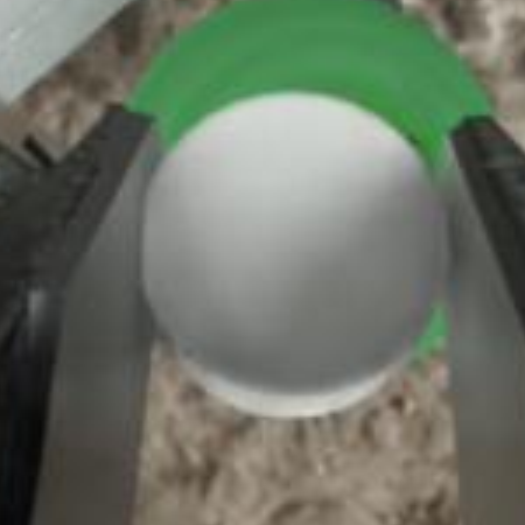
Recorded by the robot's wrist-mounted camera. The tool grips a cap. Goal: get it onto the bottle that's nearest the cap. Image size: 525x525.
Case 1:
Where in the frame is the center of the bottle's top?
(346, 196)
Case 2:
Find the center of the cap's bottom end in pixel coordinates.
(290, 274)
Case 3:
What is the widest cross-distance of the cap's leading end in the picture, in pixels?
287
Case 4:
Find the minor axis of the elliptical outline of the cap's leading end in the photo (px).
278
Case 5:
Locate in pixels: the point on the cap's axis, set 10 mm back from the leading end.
(293, 250)
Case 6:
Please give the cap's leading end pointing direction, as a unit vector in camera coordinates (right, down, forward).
[-0.02, 0.32, 0.95]
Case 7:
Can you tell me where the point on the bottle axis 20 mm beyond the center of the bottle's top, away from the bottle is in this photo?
(359, 199)
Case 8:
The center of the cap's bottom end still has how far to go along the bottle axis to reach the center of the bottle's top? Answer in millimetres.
Can't tell exactly from nearly end-on: about 0 to 15 mm. A side view would help.
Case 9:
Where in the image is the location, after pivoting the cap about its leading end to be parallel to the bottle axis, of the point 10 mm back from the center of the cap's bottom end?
(293, 281)
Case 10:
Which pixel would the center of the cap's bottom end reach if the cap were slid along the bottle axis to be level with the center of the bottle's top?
(288, 269)
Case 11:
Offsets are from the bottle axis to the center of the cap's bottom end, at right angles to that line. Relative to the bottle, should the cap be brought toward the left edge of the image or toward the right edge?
It should be brought toward the right edge.
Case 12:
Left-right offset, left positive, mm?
6.3 mm
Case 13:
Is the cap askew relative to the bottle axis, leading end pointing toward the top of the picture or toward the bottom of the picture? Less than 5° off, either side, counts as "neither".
down
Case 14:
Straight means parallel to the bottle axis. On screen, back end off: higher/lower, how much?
Higher, 17°
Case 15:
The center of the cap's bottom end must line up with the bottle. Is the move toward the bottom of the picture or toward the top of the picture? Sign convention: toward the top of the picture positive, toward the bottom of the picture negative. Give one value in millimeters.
8.0
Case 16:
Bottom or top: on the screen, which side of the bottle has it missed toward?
bottom
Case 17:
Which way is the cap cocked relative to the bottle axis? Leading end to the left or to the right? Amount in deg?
0°
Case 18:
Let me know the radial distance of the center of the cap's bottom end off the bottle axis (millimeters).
10.2
